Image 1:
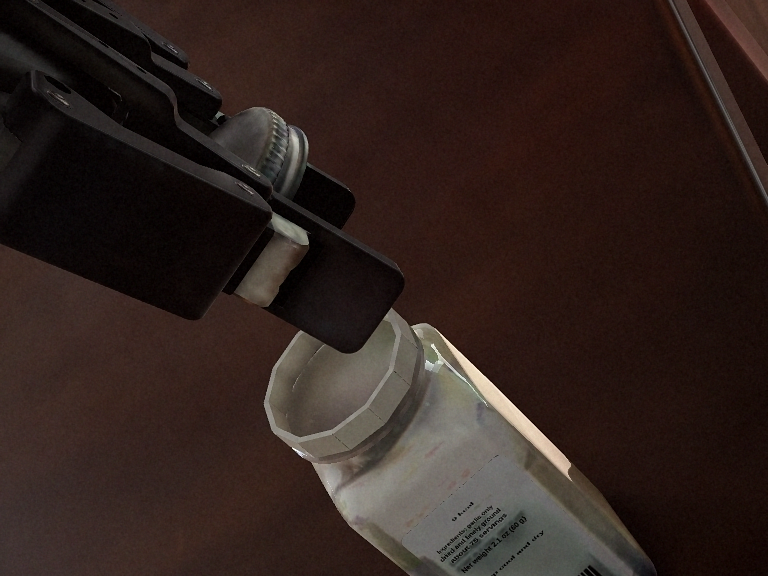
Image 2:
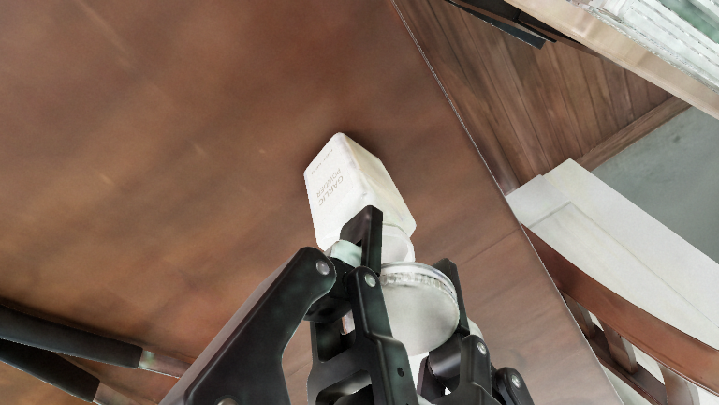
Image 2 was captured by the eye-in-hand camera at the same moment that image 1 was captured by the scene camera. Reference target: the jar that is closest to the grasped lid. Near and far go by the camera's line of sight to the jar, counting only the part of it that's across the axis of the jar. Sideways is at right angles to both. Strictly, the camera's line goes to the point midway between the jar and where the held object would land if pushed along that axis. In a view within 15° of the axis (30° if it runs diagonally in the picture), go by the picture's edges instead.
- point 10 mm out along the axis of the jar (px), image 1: (304, 344)
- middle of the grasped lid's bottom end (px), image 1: (240, 211)
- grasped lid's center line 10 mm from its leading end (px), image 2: (401, 323)
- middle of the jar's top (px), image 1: (331, 368)
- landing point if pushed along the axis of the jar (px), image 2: (374, 239)
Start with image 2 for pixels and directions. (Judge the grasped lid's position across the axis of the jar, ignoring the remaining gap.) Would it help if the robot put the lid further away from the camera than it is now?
Yes
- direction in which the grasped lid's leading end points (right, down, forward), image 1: [0.71, 0.56, 0.43]
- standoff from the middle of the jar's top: 39.4 mm
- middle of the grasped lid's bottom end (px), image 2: (399, 303)
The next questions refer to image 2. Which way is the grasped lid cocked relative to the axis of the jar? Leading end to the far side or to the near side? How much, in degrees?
far side, 5 degrees
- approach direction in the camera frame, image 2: [-0.21, -0.56, 0.80]
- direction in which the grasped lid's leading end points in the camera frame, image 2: [-0.01, -0.54, 0.84]
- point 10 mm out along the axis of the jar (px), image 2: (383, 277)
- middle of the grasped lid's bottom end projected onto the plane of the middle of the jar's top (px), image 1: (347, 310)
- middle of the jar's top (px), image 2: (378, 263)
